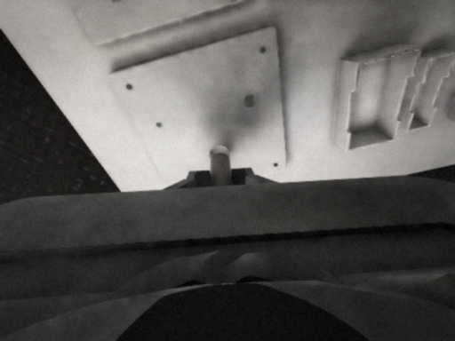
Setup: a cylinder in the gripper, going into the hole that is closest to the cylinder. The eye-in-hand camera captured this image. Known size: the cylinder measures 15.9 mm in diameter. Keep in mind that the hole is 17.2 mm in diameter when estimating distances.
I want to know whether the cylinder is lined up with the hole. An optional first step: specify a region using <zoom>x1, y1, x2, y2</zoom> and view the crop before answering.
<zoom>170, 120, 270, 220</zoom>
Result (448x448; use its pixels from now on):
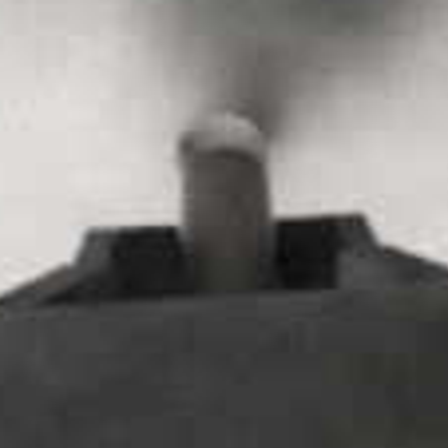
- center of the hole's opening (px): (223, 156)
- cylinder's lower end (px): (224, 182)
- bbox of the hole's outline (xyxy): [177, 115, 268, 194]
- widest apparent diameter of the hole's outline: 91 px
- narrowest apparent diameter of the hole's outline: 79 px
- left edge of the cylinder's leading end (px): (181, 185)
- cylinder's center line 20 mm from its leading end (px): (228, 250)
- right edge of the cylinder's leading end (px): (268, 179)
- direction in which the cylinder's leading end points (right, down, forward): [-0.06, -0.60, 0.80]
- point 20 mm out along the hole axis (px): (227, 215)
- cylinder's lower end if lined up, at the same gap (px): (224, 174)
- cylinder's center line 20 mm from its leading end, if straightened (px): (230, 245)
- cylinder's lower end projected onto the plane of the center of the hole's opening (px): (223, 163)

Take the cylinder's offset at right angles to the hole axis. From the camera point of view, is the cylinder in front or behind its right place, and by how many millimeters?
Behind, 1.6 mm
